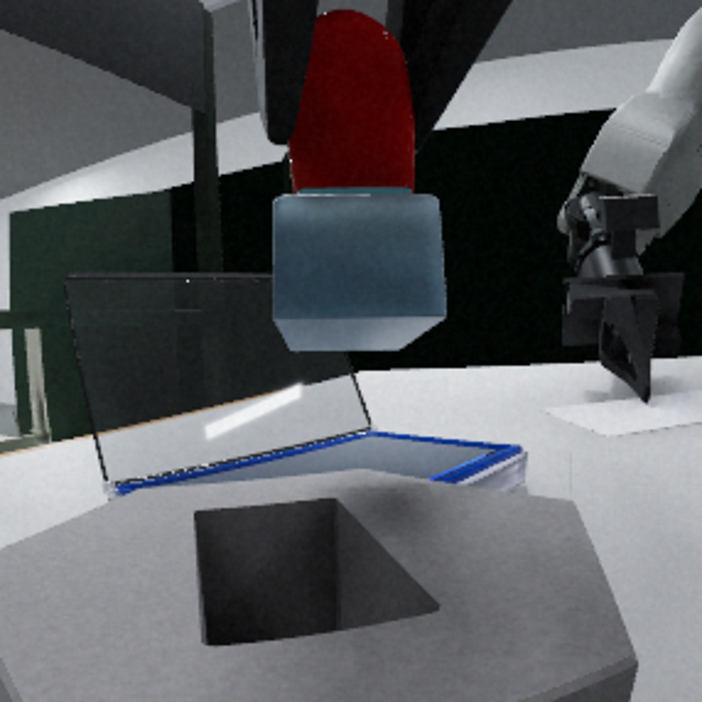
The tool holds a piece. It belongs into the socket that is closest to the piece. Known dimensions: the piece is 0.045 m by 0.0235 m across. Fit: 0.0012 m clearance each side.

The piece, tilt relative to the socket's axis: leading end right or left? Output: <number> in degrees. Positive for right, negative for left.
-3
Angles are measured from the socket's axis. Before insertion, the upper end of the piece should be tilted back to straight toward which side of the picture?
Left
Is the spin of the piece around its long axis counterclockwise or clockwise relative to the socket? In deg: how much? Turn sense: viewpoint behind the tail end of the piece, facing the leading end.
Clockwise, 13°
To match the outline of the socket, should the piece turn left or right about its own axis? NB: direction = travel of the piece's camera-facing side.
Right
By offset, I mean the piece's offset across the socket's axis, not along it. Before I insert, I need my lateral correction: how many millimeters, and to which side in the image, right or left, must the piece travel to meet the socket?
11.4 mm, left
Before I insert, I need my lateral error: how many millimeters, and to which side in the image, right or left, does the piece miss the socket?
11.4 mm, right
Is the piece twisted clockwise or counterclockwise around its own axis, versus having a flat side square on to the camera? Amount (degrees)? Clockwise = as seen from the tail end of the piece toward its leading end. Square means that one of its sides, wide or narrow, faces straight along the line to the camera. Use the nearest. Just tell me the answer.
Counterclockwise, 4°
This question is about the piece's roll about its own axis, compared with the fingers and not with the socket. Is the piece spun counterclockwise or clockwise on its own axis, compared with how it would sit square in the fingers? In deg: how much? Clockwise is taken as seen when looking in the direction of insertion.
Clockwise, 13°
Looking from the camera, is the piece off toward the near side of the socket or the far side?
Far side
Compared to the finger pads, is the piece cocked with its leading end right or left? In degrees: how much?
Right, 1°
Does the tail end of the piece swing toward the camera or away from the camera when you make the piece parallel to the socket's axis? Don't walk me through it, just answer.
Toward
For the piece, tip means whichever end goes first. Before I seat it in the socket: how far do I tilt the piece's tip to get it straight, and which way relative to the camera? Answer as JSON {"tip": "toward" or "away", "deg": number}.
{"tip": "away", "deg": 8}
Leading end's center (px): (351, 338)
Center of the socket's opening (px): (288, 551)
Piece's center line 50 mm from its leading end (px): (340, 83)
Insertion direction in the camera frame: [0.06, 1.00, -0.01]
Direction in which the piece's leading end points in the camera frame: [0.00, 0.99, -0.13]
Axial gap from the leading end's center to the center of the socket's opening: 29.2 mm
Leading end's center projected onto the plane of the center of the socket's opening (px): (359, 503)
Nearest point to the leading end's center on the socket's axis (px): (276, 345)
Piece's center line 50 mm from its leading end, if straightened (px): (329, 66)
